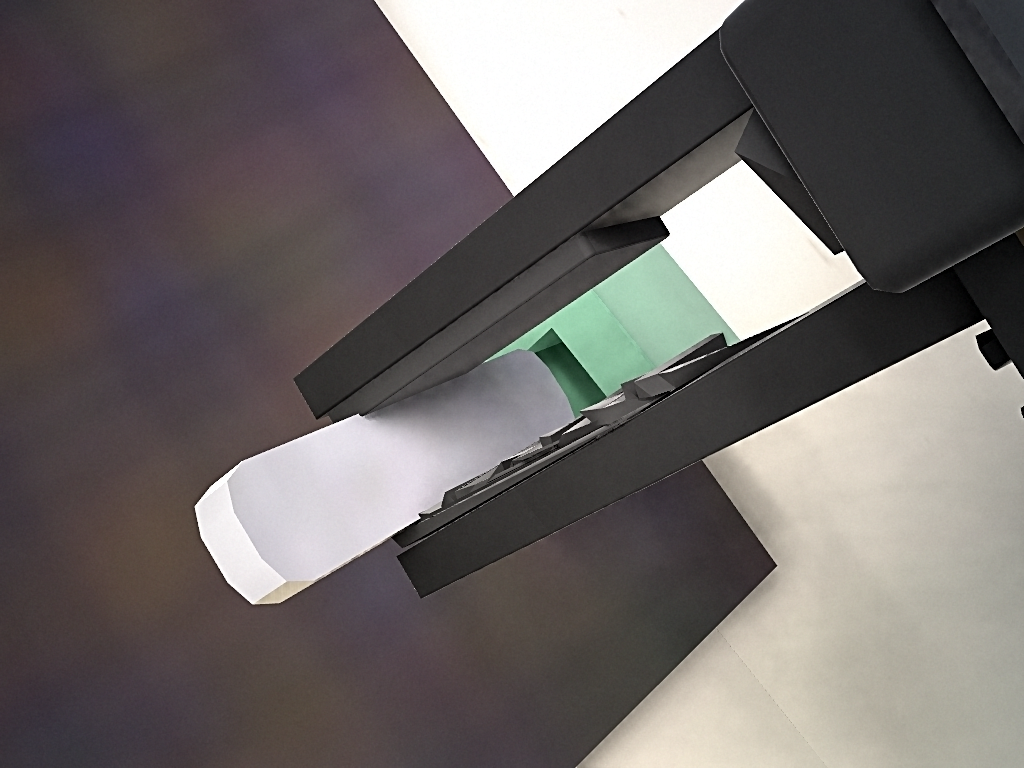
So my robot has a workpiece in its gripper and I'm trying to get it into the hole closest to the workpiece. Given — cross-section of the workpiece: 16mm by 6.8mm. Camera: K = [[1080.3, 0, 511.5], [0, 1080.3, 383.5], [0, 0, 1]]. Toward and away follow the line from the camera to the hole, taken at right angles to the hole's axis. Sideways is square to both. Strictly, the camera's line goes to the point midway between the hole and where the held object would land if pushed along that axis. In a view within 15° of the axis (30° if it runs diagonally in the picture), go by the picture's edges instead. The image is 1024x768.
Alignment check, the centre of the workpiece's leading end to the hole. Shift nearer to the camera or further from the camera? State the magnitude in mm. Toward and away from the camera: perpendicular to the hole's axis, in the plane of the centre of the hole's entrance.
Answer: 0.4 mm nearer
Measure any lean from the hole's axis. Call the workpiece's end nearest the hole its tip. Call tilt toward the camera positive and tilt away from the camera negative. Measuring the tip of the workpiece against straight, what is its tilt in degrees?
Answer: +4.3°
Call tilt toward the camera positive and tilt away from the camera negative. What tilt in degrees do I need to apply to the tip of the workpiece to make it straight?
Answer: -4.3°
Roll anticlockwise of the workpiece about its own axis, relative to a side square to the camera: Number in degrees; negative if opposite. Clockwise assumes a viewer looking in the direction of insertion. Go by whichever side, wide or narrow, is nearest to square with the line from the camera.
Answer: 6.8
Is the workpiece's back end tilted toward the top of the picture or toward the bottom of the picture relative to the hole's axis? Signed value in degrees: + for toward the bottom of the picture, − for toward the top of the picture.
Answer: 0.5
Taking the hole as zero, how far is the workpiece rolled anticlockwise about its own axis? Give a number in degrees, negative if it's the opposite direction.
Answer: -6.7
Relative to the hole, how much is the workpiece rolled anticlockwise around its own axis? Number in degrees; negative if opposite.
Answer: -6.7
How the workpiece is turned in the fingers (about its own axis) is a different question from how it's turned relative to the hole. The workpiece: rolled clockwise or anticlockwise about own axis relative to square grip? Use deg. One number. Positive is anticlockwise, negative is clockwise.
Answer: 1.6
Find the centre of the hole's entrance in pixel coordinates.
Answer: [566, 384]
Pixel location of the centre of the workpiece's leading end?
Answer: [543, 392]
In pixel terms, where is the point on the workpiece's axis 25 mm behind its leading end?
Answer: [466, 430]
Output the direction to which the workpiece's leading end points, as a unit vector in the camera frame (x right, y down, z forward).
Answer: [0.49, -0.23, 0.84]
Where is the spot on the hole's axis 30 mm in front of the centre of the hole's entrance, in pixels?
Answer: [488, 421]
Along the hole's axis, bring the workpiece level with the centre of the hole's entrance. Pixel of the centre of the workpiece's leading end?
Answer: [563, 383]
